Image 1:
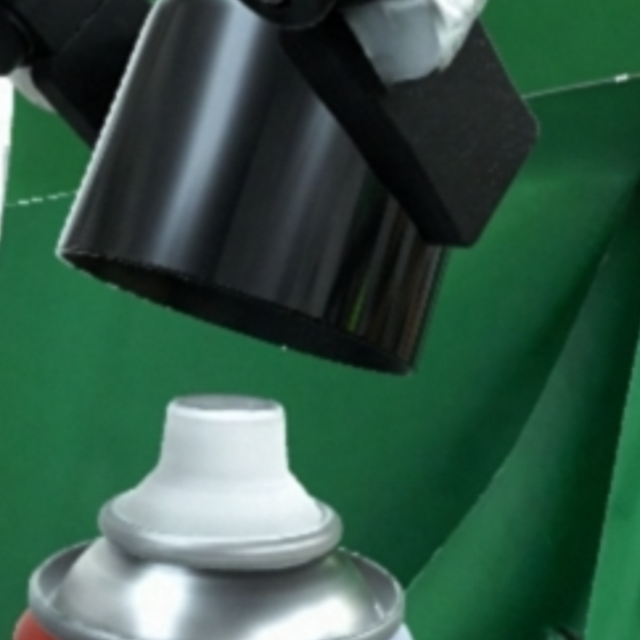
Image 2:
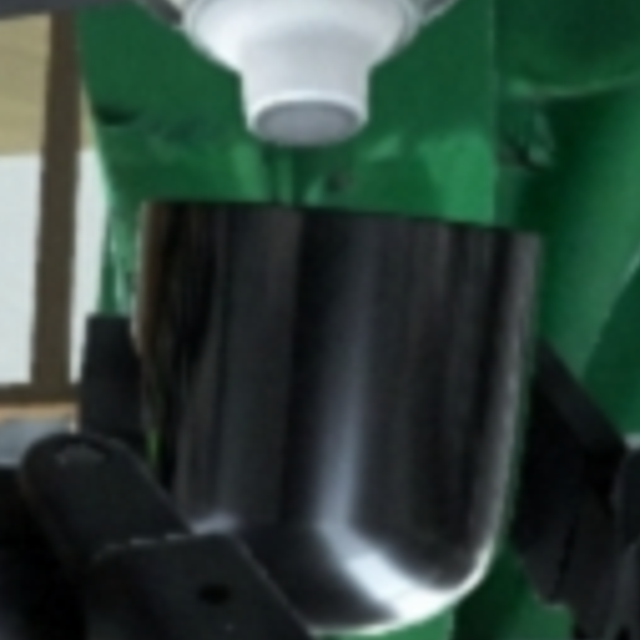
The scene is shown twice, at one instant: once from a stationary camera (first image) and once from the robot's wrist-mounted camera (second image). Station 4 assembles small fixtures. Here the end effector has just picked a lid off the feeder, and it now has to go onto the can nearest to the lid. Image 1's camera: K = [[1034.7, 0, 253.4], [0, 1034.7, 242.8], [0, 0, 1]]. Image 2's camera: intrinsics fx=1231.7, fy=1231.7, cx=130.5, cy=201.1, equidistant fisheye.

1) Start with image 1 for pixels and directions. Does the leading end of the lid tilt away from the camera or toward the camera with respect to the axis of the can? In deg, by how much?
Toward, 9.7°
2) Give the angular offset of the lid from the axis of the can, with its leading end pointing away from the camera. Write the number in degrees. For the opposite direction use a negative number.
-9.7
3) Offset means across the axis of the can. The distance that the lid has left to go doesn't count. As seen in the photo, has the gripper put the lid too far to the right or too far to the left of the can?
It has put it too far to the right.
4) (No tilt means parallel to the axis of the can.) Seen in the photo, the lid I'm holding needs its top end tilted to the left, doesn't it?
Yes
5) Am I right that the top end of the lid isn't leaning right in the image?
No
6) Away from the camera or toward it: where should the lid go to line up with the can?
Toward it
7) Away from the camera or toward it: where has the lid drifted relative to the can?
Away from it
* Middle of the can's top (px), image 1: [226, 401]
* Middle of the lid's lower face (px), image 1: [234, 316]
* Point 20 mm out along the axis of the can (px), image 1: [233, 252]
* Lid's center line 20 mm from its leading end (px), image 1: [278, 186]
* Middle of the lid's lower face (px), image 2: [343, 221]
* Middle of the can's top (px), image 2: [306, 125]
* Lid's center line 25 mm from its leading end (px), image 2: [325, 411]
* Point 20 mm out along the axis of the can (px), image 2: [311, 272]
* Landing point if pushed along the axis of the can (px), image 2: [340, 145]
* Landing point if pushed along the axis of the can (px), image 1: [231, 393]
